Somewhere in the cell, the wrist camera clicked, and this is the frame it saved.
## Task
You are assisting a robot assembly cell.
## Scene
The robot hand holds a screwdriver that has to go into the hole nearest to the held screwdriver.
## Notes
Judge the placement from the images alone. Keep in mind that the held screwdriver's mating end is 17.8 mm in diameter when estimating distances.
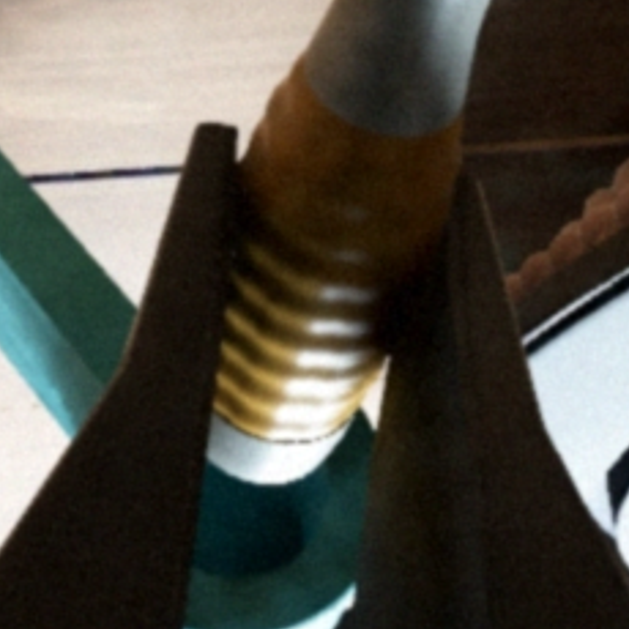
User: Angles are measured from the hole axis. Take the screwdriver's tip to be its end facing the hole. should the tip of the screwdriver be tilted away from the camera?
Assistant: yes
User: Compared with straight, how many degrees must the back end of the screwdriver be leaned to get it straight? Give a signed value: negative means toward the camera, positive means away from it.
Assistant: -20°
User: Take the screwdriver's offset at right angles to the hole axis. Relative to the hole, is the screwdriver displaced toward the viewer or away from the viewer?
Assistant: Away from the viewer
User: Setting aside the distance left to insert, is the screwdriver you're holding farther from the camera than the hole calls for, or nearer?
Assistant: Farther
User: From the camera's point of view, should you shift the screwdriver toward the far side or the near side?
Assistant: The near side
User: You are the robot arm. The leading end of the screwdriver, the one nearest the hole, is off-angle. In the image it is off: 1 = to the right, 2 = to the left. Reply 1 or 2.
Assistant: 2
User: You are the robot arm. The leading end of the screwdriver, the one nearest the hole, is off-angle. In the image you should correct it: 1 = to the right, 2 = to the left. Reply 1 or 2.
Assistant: 1
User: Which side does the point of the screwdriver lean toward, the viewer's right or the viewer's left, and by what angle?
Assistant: The viewer's left, 2°
